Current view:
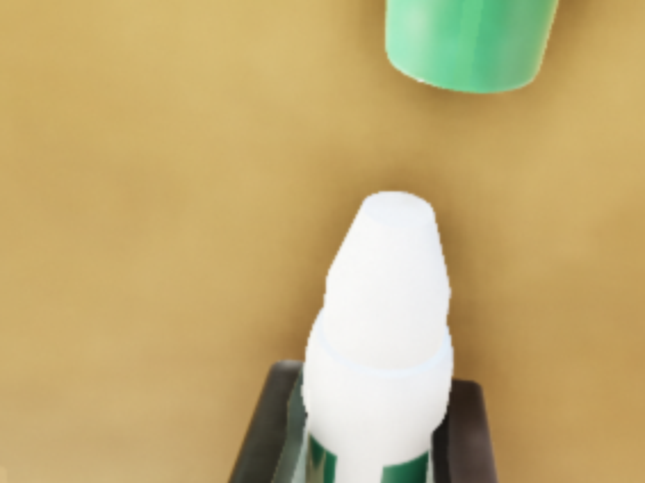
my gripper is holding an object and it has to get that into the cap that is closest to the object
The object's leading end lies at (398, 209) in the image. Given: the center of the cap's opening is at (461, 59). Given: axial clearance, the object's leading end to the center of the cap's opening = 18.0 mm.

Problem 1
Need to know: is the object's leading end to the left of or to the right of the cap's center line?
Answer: left

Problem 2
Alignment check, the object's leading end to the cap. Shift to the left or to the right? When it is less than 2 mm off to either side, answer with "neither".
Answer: right

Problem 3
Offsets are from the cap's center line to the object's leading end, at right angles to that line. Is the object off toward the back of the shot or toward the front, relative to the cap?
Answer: Toward the front

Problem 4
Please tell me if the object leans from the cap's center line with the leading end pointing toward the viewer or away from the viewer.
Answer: away

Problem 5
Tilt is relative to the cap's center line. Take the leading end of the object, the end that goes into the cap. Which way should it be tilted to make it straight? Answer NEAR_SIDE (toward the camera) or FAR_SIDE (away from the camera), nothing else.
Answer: NEAR_SIDE
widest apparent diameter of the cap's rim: 140 px
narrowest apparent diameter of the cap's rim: 54 px
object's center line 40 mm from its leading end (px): (364, 478)
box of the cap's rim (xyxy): [393, 33, 531, 90]
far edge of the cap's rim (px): (463, 34)
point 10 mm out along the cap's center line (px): (449, 142)
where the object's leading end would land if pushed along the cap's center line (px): (416, 62)
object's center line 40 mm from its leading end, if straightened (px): (366, 460)
